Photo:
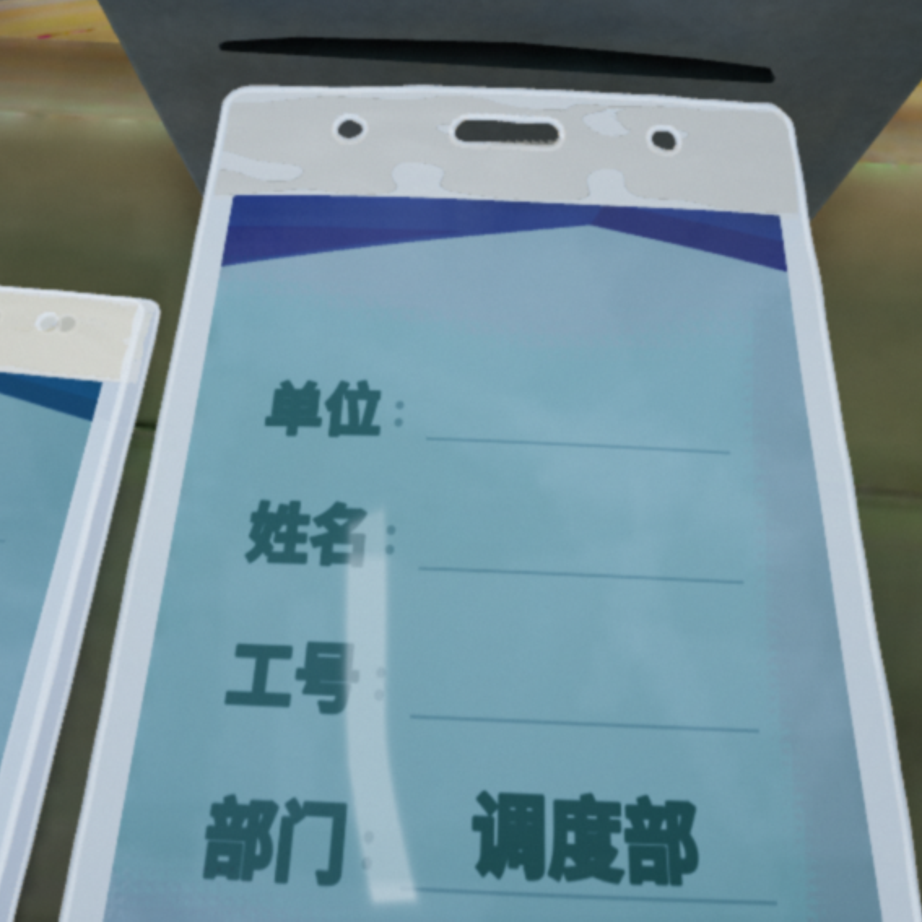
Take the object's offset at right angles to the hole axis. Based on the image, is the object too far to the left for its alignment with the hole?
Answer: No
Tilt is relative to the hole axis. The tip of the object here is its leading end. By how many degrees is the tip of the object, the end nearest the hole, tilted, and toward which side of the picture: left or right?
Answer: 2° to the left
